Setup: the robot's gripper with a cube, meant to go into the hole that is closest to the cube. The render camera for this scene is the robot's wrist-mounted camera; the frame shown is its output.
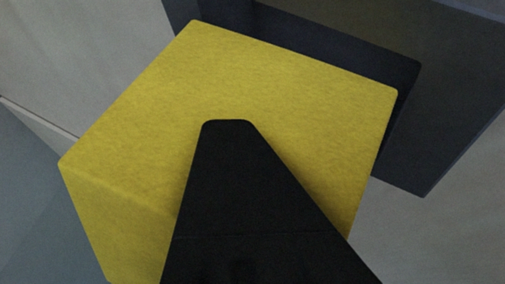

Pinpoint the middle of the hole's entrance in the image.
(298, 84)
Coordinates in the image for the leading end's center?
(277, 126)
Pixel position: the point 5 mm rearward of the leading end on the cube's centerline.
(271, 136)
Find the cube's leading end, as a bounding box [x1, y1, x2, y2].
[191, 14, 403, 213]
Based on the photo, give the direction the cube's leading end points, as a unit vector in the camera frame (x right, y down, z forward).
[0.40, -0.68, 0.61]
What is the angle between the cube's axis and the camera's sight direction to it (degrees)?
49°
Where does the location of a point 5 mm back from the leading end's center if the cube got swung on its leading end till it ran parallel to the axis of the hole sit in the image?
(270, 139)
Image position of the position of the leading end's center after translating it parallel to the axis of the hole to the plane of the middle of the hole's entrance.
(296, 91)
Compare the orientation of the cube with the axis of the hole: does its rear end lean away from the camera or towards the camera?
towards
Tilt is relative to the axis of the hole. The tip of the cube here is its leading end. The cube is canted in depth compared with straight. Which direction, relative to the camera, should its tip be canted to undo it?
Toward the camera
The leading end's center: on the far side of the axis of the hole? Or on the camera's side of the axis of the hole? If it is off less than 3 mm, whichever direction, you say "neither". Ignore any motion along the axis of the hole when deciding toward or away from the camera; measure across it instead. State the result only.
far side
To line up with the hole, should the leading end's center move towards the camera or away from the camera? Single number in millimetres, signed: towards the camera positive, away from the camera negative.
+4.6
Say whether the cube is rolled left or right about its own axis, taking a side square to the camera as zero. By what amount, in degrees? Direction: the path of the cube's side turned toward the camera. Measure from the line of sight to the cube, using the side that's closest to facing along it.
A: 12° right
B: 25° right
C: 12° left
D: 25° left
C
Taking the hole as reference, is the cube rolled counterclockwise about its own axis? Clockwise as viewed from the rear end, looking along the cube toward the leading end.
no
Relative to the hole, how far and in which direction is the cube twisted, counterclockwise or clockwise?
It's twisted 2° clockwise.
